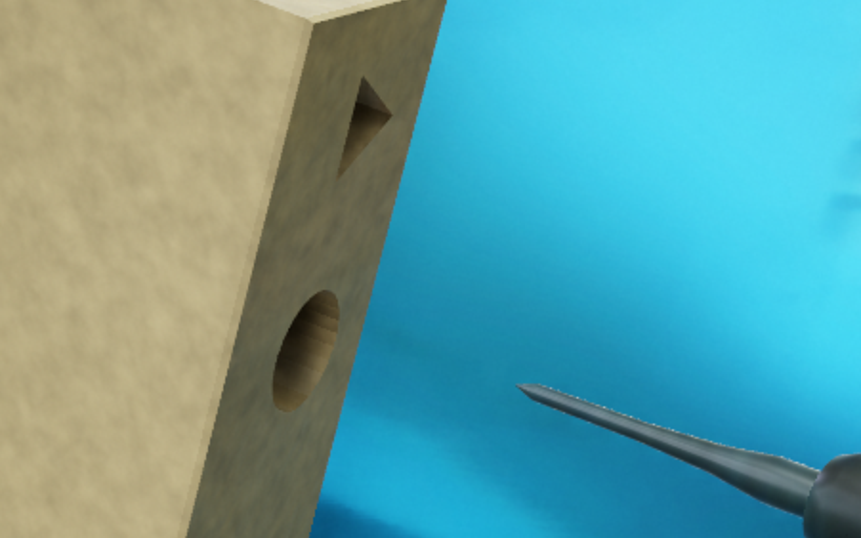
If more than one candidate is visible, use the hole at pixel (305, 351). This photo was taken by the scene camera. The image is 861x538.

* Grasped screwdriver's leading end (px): [515, 384]
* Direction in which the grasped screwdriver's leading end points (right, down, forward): [-0.81, -0.31, 0.49]
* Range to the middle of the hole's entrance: 39.0 cm
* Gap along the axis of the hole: 19.8 mm
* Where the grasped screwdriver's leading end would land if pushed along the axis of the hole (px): [281, 291]
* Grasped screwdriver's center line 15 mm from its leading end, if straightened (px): [697, 457]
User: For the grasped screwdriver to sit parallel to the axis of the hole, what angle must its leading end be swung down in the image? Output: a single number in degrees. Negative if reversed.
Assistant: -1
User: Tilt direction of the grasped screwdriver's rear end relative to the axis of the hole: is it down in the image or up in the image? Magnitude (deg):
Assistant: 1 degree up
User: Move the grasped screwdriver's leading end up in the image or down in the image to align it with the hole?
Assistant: Down
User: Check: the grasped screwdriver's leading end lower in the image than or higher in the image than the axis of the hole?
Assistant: Higher
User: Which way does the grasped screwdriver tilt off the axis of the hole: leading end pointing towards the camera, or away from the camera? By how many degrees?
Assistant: 10 degrees away
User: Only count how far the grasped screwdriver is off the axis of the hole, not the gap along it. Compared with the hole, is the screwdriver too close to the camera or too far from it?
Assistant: Too close
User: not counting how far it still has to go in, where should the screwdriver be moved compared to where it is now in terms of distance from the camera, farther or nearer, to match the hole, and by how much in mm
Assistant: farther, 8.7 mm
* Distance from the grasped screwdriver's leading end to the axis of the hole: 9.4 mm
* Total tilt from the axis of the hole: 10 degrees
